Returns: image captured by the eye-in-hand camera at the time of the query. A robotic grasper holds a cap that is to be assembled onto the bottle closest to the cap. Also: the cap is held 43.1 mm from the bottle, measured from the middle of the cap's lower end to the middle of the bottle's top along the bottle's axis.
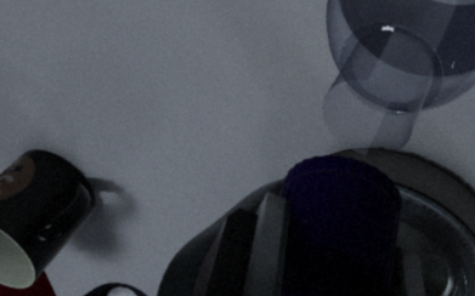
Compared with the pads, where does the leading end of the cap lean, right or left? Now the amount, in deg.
0.1° right
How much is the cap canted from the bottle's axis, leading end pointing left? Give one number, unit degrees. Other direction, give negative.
10.4
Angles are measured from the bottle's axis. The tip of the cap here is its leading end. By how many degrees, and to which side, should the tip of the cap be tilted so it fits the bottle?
10.4° to the right
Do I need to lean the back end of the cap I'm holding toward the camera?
Yes.
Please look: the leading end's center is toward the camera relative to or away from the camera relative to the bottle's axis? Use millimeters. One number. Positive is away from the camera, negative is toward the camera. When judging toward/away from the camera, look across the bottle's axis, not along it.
8
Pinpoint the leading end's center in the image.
(342, 192)
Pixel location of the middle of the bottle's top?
(389, 72)
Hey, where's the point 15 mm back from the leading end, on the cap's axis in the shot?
(331, 243)
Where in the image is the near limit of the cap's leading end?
(360, 158)
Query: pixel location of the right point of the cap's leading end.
(399, 210)
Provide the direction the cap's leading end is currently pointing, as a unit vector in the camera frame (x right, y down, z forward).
[0.20, -0.70, 0.69]
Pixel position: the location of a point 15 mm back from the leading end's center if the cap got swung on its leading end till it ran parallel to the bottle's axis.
(322, 235)
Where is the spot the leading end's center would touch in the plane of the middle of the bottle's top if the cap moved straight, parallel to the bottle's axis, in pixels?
(388, 96)
